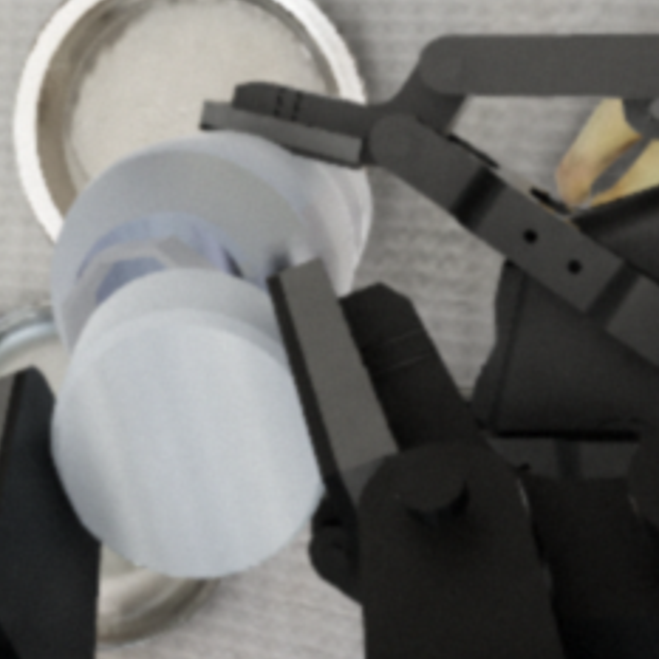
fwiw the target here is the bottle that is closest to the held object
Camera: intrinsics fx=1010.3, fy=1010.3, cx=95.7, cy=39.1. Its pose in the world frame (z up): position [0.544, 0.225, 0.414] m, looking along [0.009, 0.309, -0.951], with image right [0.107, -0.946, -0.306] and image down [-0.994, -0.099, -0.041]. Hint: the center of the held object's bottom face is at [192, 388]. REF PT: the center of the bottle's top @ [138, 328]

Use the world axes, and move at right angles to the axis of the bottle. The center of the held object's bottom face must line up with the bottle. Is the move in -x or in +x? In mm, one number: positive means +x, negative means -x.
-1.2
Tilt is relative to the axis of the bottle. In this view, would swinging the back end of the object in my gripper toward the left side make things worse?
No
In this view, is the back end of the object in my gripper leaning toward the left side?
No
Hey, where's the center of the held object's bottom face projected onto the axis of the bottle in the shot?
[85, 375]
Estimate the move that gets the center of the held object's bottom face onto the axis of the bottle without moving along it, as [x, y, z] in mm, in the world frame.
[-1.2, 14.3, 0.0]
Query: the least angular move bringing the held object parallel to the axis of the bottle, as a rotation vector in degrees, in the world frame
[-11, 6, 0]
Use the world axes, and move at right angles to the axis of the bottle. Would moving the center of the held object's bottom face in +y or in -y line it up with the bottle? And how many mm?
+y, 14.3 mm
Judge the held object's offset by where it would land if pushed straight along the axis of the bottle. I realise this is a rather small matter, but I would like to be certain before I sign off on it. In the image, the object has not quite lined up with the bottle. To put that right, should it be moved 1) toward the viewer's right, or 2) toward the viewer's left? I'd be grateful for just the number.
2
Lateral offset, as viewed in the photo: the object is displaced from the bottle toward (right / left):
Right
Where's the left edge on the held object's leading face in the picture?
[70, 386]
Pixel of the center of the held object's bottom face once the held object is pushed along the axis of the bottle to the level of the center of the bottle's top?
[229, 338]
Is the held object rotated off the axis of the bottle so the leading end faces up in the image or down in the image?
Up
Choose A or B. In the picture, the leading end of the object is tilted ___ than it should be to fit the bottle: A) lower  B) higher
B
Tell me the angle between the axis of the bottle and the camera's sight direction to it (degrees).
20 degrees
